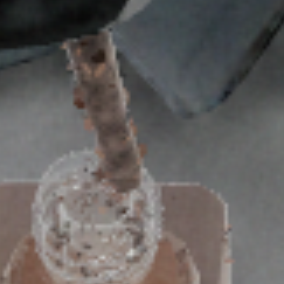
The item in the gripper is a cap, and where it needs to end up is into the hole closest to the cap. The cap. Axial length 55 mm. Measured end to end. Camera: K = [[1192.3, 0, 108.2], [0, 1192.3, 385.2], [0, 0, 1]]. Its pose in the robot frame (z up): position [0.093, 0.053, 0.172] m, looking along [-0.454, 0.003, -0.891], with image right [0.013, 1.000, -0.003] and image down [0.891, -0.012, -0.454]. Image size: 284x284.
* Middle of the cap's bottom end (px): (122, 180)
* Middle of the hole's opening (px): (96, 194)
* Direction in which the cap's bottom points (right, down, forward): [0.17, 0.45, 0.88]
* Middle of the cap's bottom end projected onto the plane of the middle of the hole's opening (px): (122, 199)
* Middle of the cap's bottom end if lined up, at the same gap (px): (95, 175)

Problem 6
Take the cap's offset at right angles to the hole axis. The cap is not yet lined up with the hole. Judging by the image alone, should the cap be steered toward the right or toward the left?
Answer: Toward the left

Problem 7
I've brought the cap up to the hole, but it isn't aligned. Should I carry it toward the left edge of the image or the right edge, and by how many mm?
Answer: The left edge, 2 mm

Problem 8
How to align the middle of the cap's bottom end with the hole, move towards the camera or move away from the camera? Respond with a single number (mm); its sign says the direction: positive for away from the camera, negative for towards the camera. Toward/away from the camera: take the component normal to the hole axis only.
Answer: 1

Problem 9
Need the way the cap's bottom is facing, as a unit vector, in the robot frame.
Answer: [0.00, 0.17, -0.99]

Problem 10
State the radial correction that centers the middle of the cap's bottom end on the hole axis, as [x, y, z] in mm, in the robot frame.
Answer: [-0.6, -2.3, 0.0]

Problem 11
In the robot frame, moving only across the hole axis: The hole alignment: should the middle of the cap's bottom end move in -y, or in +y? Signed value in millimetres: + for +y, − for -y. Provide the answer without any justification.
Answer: -2

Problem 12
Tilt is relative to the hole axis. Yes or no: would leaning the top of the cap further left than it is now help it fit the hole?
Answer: no

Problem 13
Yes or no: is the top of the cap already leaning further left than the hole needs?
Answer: yes
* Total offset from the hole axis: 2 mm
